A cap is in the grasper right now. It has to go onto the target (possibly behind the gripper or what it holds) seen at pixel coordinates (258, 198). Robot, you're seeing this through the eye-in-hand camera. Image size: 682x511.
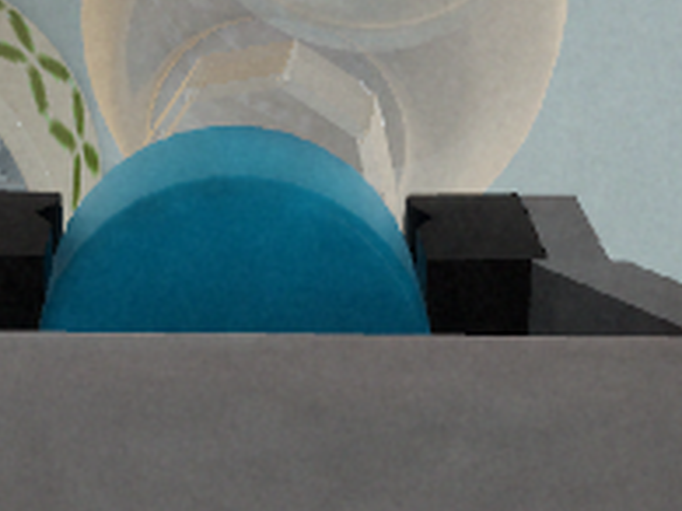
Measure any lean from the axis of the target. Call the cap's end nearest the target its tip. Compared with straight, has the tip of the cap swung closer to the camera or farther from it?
farther
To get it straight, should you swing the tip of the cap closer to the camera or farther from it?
closer
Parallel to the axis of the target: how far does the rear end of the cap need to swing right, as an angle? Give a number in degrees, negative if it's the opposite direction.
-7
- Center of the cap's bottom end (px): (232, 296)
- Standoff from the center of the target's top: 22 mm
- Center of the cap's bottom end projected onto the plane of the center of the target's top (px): (263, 198)
